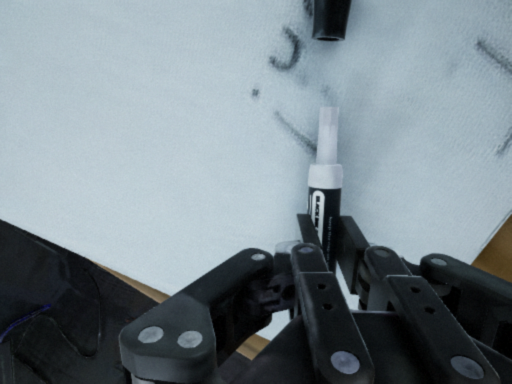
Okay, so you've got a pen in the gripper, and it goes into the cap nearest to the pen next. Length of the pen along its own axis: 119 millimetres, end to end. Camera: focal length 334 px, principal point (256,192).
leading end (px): (329,107)
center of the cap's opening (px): (327,39)
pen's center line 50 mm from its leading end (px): (323,208)
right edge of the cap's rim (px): (339,39)
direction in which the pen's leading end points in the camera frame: [0.02, -0.98, -0.18]
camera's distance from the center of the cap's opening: 17.3 cm
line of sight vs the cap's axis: 82.1°
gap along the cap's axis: 30 mm
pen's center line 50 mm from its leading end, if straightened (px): (316,205)
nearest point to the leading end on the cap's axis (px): (319,106)
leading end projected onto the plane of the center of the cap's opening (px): (338,38)
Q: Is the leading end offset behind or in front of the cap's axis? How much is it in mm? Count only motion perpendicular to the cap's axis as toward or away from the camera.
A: Hard to tell from this view: somewhere between 7 mm in front and 7 mm behind. A closer look or another angle would help.
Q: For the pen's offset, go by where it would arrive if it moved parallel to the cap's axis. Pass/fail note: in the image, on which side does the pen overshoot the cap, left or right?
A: Right
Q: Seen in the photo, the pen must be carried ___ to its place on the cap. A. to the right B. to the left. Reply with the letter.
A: B
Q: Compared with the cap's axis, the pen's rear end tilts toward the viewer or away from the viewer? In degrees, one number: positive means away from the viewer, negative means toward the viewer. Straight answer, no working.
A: -6.4
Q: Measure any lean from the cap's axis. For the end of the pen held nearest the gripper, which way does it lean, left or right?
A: right
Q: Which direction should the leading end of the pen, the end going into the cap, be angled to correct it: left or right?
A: right
